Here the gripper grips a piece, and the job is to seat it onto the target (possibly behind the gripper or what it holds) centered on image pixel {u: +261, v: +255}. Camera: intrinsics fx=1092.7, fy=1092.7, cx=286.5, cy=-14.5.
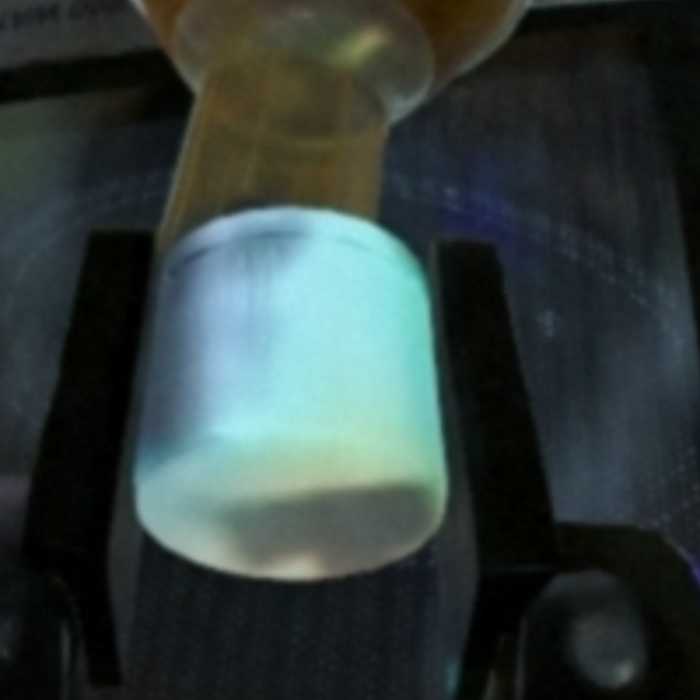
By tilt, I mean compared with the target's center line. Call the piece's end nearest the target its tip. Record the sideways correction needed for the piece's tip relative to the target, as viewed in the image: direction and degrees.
Right, 6°
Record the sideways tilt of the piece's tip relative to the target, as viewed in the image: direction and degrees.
Left, 6°
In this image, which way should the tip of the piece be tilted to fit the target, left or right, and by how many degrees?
Right, 6 degrees
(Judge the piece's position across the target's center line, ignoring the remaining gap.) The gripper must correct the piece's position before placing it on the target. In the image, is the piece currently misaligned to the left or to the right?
To the right
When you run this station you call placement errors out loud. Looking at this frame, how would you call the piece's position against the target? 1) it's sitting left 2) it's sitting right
2
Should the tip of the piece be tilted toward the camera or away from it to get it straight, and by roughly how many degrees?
Toward the camera, 5°
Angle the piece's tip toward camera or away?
toward
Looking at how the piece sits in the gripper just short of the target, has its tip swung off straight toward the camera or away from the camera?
Its tip has swung 5° away from the camera.
